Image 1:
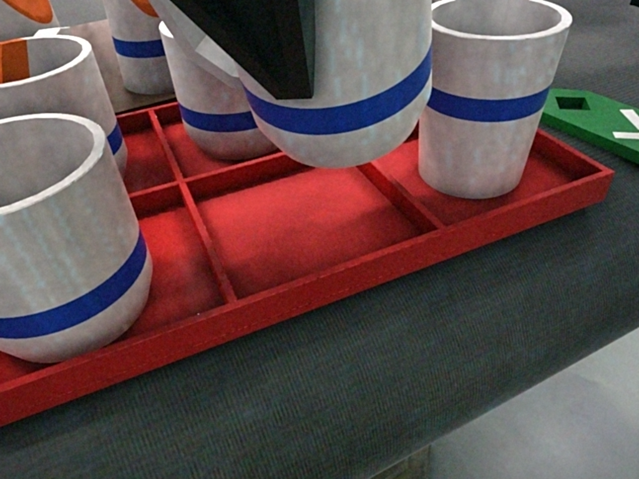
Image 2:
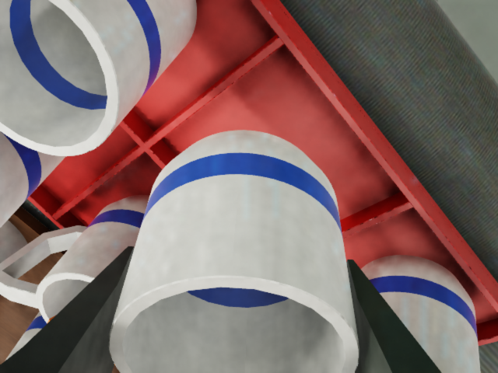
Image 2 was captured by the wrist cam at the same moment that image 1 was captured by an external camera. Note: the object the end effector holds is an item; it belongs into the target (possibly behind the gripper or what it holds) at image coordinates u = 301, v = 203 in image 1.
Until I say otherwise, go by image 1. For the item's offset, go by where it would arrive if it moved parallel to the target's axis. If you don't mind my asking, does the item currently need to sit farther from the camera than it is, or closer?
farther
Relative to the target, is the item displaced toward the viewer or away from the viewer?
Toward the viewer
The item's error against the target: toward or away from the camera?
Toward
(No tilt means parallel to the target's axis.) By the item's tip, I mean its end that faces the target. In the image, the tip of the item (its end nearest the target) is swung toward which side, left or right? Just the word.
right
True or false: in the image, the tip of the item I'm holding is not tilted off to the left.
True
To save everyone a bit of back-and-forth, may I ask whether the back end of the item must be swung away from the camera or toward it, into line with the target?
Away
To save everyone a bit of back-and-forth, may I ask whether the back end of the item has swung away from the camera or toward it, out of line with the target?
Toward
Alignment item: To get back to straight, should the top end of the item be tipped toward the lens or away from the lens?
The top end should be tipped 12° away from the lens.
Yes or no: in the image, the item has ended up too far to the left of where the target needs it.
No
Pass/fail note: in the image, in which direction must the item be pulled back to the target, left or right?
Left
